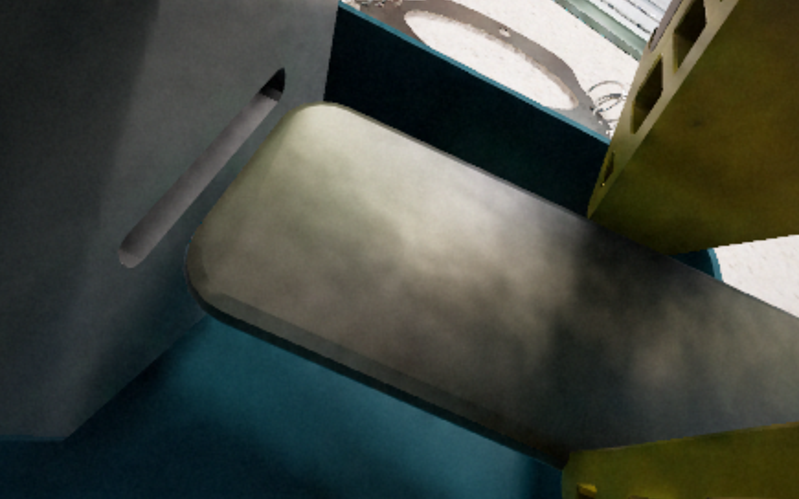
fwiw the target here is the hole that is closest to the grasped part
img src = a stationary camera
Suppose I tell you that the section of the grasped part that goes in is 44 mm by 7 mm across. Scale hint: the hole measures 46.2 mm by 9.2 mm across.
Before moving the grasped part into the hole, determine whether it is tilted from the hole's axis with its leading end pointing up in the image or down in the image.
Down
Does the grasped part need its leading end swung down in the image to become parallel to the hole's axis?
No
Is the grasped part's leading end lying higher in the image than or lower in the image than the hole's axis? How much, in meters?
Lower, 0.001 m
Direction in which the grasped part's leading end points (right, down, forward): [-0.91, -0.42, -0.04]
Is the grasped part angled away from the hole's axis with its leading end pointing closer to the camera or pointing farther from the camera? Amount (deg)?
0°
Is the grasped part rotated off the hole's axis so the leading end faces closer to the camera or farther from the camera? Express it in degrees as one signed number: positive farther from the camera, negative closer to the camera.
0
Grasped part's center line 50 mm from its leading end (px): (511, 297)
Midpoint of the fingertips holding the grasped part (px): (603, 350)
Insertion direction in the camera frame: [-0.89, -0.45, -0.04]
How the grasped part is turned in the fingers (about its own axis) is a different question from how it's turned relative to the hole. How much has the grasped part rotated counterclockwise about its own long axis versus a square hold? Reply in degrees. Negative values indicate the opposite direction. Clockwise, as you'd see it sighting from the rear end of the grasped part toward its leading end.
0
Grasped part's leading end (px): (240, 174)
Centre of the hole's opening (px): (218, 154)
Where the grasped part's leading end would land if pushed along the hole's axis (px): (204, 156)
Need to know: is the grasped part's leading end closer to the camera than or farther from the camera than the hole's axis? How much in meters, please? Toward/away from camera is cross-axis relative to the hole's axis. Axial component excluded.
Closer, 0.004 m
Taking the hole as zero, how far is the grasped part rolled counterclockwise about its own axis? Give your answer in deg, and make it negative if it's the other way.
0
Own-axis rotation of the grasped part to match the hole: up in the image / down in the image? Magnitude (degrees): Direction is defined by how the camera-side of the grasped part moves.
0°
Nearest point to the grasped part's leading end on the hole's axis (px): (252, 171)
